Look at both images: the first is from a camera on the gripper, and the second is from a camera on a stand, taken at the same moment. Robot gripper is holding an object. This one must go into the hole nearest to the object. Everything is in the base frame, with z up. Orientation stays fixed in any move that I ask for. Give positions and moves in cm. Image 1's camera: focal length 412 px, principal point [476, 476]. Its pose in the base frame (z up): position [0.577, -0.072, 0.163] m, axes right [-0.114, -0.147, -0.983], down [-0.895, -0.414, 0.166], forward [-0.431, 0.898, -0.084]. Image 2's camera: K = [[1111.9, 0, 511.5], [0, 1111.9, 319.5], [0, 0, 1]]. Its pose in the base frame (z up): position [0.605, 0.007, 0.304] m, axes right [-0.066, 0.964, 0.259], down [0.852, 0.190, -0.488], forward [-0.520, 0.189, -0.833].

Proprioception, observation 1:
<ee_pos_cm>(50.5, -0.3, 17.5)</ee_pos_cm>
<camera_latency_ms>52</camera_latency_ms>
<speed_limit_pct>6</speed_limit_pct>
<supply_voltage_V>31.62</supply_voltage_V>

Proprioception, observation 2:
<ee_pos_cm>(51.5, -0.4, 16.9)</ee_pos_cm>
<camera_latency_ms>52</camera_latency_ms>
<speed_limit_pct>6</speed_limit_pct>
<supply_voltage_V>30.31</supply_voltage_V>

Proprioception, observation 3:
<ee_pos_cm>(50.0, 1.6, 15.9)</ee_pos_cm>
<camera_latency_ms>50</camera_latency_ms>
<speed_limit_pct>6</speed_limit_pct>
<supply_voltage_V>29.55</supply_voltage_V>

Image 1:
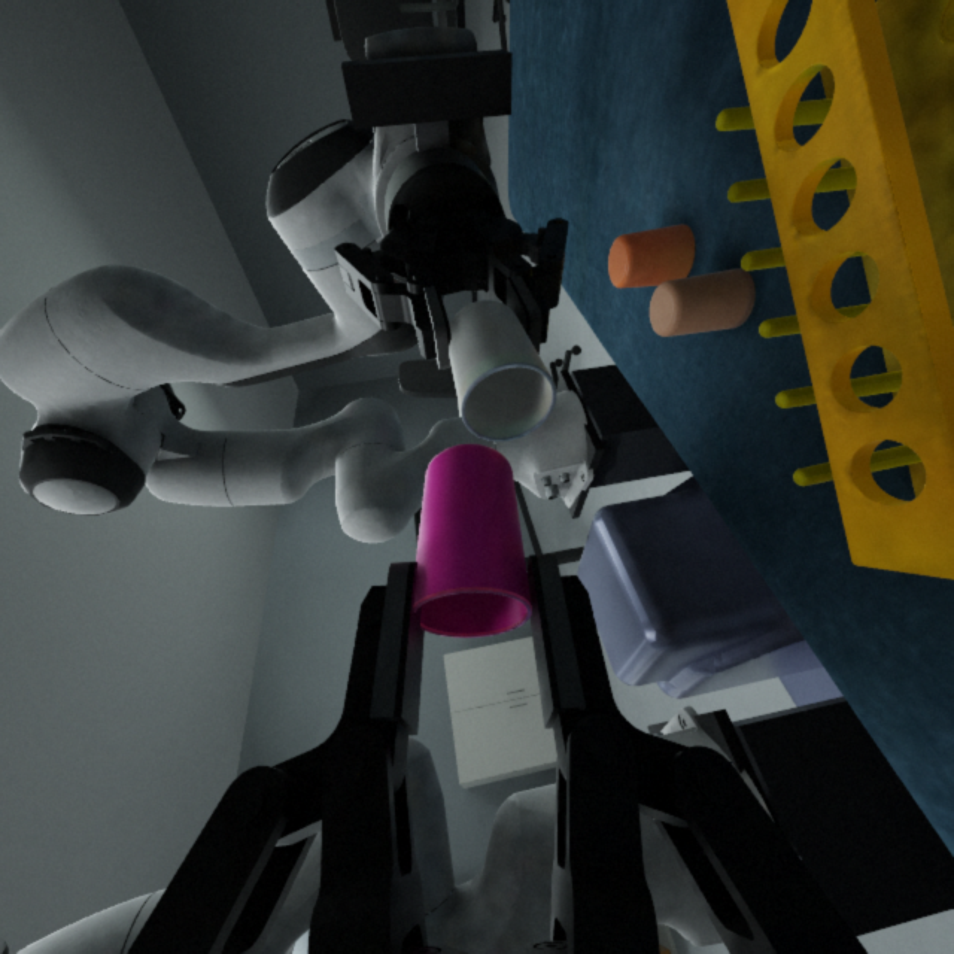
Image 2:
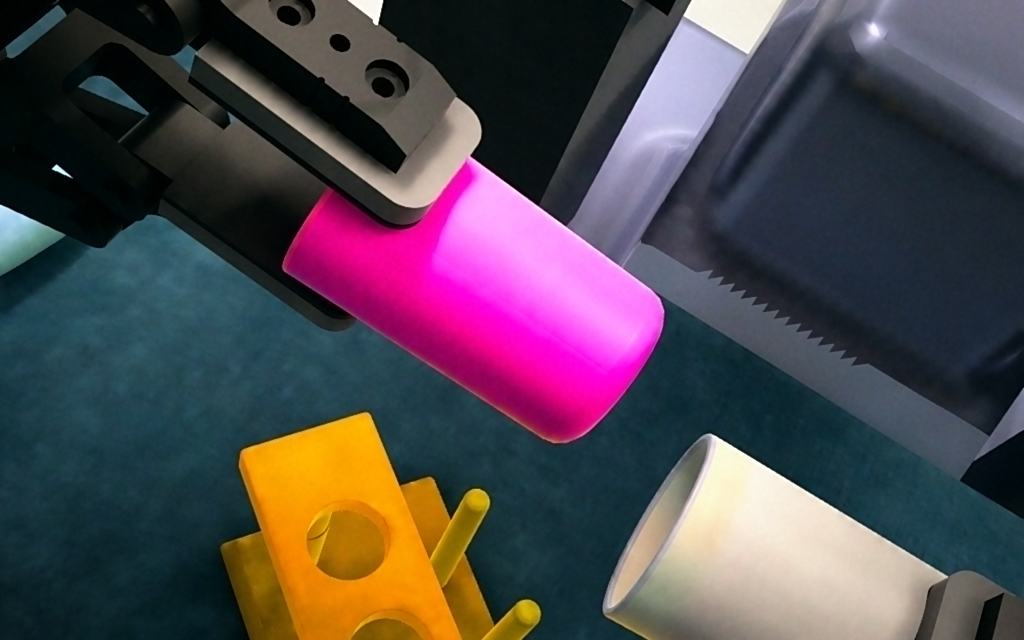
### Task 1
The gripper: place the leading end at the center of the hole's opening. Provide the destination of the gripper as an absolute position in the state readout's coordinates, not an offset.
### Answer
(51.6, 3.0, 14.0)
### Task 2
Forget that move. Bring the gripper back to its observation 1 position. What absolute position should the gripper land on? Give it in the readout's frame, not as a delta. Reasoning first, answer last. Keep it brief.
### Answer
Now at (50.0, 1.6, 15.9)
Move by (0.5, -1.9, 1.6)
x: 50.0 + 0.5 = 50.5
y: 1.6 - 1.9 = -0.3
z: 15.9 + 1.6 = 17.5
=> (50.5, -0.3, 17.5)
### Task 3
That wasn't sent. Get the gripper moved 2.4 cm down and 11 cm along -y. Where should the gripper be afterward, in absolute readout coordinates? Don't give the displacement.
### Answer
(50.0, -9.4, 13.5)
